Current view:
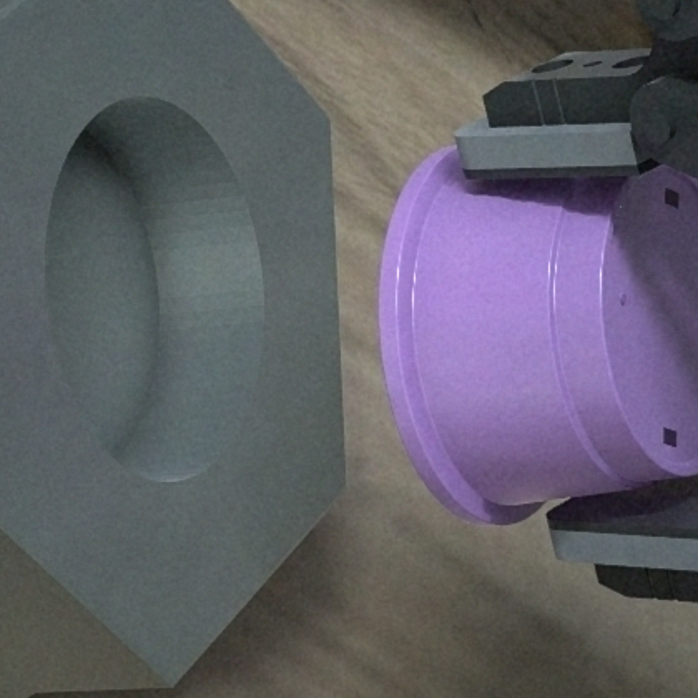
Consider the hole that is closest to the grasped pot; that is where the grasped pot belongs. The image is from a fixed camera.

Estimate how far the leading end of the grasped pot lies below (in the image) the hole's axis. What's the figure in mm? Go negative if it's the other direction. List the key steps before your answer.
Leading end at [474, 335], hole at [158, 289]
Gap along the axis ≈ 48.9 mm
Pushed straight in, it lands at [207, 358]
Its miss has a component of 73.7 px down in the image
Scale that way ≈ 6.39 px/mm
Offset = 73.7 / 6.39 = 11.5 mm
Final answer: +11.5
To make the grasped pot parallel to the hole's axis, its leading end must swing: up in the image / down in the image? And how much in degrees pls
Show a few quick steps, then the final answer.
Leading end at [474, 335]
30 mm back along its center line: [651, 319]
If it were straight, that would be at [650, 320]
The difference has a component of 1.5 px up in the image
At about 6.77 px/mm, that's 1.5 / 6.77 = 0.2 mm
Its tail end leans asin(0.2 / 30) = 0° that way
Final answer: 0°
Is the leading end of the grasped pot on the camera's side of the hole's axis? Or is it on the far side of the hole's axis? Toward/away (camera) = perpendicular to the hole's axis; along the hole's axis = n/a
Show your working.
Leading end at [474, 335], hole at [158, 289]
Gap along the axis ≈ 48.9 mm
Pushed straight in, it lands at [207, 358]
Its miss has a component of 42.0 px away from the camera
Scale that way ≈ 3.56 px/mm
Offset = 42.0 / 3.56 = 11.8 mm
Final answer: Far side
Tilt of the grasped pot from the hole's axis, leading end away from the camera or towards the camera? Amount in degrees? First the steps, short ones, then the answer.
If it were straight, the grasped pot would be seen about 60° from end-on
It's seen about 61° from end-on
Its tail end leans 61 - 60 = 1° away from the camera, so its leading end points towards the camera
Final answer: 1° towards
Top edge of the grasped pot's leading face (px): [456, 145]
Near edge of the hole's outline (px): [46, 297]
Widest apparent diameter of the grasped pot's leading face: 383 px
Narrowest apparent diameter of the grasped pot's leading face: 186 px
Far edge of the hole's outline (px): [263, 280]
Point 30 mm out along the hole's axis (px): [321, 273]
